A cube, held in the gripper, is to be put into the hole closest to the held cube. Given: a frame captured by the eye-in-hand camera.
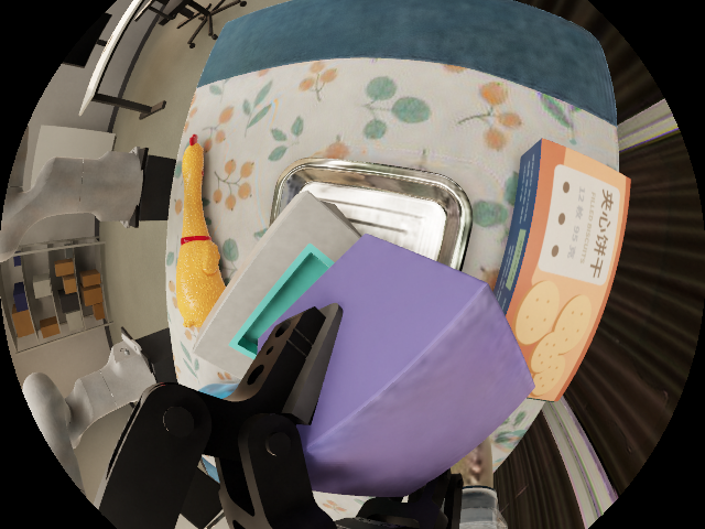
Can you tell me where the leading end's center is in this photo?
(360, 329)

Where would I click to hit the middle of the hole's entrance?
(317, 329)

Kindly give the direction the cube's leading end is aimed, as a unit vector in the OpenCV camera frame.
[-0.30, -0.25, 0.92]

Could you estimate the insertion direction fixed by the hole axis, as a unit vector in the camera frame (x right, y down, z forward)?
[-0.38, -0.20, 0.90]

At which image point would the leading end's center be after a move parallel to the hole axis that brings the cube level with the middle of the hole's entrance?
(338, 306)

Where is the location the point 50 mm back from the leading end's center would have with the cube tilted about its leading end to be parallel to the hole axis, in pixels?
(421, 389)

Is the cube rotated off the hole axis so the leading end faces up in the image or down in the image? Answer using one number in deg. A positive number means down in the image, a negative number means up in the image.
-3

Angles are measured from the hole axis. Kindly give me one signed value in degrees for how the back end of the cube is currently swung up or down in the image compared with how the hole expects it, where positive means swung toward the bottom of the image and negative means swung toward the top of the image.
+3°

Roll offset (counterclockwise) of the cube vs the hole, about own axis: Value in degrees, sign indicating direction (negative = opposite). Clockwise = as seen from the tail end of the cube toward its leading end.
-4

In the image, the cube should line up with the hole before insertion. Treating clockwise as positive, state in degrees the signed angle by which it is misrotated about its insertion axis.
+4°

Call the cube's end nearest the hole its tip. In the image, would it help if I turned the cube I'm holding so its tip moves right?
No

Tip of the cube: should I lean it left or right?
Left.

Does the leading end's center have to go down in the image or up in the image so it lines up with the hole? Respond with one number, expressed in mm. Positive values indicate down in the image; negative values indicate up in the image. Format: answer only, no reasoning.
+13.8

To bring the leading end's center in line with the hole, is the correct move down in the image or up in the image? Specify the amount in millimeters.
down, 13.8 mm
